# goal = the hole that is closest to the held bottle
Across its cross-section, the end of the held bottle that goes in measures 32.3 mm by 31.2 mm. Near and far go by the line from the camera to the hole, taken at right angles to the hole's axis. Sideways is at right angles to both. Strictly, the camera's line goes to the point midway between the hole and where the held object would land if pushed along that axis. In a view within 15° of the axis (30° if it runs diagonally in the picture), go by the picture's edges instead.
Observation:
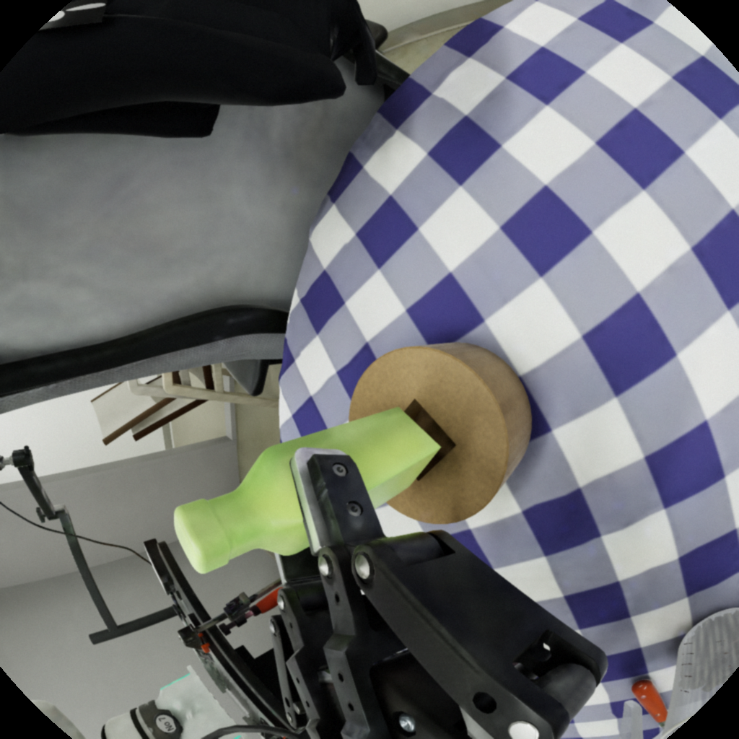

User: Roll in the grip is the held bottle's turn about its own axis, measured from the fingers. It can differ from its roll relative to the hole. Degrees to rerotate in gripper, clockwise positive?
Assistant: +3°
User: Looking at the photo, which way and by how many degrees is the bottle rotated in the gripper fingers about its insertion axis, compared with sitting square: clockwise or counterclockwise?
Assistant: counterclockwise, 3°
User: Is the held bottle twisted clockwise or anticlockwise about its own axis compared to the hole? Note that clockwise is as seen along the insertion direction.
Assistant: anticlockwise
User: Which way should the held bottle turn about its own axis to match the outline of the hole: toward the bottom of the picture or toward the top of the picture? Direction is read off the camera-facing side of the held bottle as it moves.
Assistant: down
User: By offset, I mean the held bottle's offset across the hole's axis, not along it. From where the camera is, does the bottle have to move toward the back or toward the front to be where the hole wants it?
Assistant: front
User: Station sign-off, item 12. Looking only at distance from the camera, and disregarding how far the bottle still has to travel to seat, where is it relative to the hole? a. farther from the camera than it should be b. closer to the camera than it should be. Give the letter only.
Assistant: a
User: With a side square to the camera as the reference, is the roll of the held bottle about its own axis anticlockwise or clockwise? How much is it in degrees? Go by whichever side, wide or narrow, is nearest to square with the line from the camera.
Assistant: anticlockwise, 21°
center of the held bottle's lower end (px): (406,446)
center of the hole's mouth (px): (416,441)
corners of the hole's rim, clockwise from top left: (414,398), (456,445), (418,481), (382,437)
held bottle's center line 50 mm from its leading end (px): (340,479)
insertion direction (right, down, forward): [0.64, -0.11, 0.76]
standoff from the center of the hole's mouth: 7 mm
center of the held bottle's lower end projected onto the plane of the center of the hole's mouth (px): (413,442)
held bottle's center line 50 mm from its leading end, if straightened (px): (340,479)
